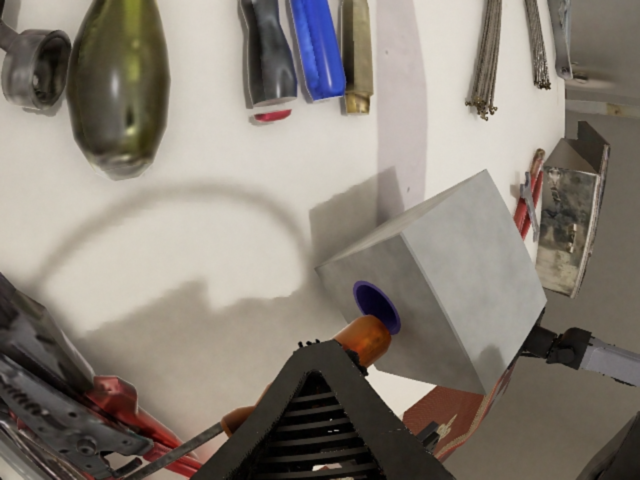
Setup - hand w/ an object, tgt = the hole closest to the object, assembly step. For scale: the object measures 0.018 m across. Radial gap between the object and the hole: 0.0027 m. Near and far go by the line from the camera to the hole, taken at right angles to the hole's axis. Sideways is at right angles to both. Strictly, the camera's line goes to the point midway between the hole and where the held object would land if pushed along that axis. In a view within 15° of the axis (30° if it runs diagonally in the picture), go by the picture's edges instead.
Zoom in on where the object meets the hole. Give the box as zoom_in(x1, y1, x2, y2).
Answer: zoom_in(350, 260, 470, 380)
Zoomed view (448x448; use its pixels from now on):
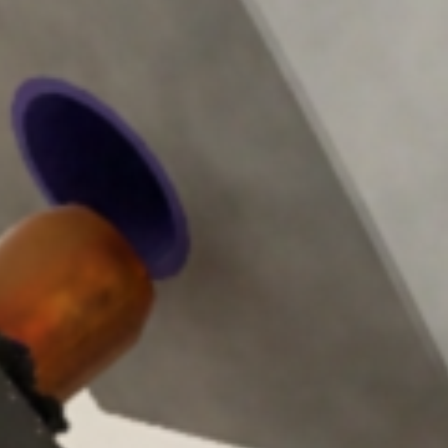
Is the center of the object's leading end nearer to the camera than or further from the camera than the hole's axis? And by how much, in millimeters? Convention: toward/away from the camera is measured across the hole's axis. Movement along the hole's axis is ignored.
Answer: 3.0 mm nearer
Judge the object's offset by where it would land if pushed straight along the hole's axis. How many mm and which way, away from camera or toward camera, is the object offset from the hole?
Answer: 3.0 mm toward the camera.
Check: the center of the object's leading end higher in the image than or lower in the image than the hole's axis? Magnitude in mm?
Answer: 7.1 mm lower
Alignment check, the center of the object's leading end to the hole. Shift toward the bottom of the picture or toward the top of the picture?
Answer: up
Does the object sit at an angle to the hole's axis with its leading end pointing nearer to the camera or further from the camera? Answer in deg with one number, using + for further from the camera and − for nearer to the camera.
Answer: -2
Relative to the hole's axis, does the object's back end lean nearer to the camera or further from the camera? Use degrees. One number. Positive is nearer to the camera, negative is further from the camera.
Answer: -2
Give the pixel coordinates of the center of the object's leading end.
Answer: (106, 259)
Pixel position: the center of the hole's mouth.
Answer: (96, 181)
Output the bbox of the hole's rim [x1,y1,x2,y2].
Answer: [23, 92, 175, 265]
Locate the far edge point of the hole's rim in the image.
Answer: (63, 211)
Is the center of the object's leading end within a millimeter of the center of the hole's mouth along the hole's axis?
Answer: no
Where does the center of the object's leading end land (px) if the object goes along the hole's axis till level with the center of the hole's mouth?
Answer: (147, 224)
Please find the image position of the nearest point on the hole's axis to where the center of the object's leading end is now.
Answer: (54, 215)
